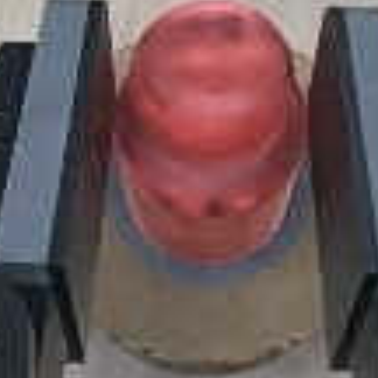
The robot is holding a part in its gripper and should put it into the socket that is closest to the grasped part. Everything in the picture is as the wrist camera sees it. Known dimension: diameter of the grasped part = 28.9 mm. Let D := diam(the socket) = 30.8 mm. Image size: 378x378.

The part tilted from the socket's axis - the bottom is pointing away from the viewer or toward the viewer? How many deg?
0°
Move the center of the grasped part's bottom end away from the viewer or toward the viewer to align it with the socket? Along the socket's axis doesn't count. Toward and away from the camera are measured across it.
away
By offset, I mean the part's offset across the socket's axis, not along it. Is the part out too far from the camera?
No
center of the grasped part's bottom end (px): [207, 187]
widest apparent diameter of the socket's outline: 168 px
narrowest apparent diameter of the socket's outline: 160 px
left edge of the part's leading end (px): [126, 184]
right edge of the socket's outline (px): [292, 184]
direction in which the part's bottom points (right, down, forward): [0.00, 0.35, 0.94]
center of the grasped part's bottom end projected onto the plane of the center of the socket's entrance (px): [207, 191]
